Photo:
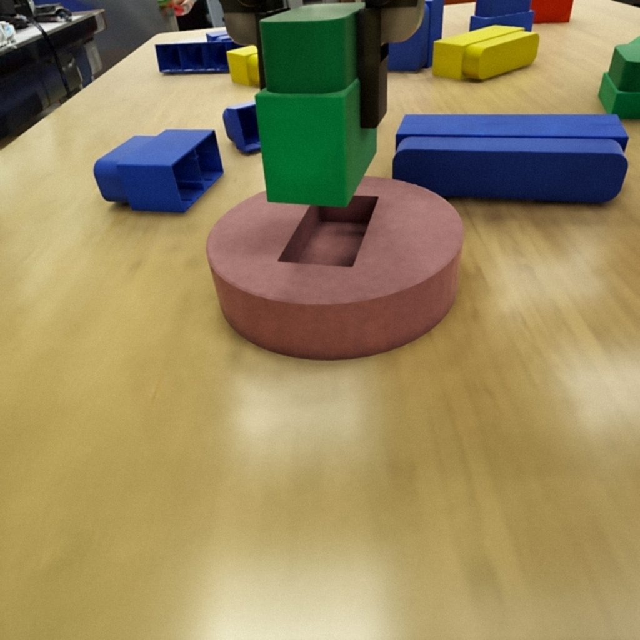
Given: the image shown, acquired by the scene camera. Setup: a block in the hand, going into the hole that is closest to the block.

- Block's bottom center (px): (327, 174)
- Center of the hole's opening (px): (332, 226)
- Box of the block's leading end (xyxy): [266, 149, 377, 207]
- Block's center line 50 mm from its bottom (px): (321, 37)
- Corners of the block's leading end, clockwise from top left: (312, 149), (377, 151), (346, 207), (266, 202)
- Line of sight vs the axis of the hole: 62 deg
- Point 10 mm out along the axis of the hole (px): (331, 205)
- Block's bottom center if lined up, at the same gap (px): (328, 174)
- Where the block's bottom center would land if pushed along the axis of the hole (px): (331, 226)
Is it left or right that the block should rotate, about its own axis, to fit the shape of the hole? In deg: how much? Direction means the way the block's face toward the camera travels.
0 deg
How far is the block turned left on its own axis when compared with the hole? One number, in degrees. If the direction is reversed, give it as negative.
0
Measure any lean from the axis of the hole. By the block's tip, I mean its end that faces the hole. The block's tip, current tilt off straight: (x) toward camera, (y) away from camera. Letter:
x
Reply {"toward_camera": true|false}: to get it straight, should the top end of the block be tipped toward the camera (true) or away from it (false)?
{"toward_camera": true}
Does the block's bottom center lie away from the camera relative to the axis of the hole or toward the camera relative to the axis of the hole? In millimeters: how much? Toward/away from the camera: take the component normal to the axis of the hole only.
0.0 mm
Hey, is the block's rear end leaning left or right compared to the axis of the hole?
Right
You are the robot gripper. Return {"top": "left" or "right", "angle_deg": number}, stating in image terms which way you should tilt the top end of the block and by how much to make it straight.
{"top": "left", "angle_deg": 2}
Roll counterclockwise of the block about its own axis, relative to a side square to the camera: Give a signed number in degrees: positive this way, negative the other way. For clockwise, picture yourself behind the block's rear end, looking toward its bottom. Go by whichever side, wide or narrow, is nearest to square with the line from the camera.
-16
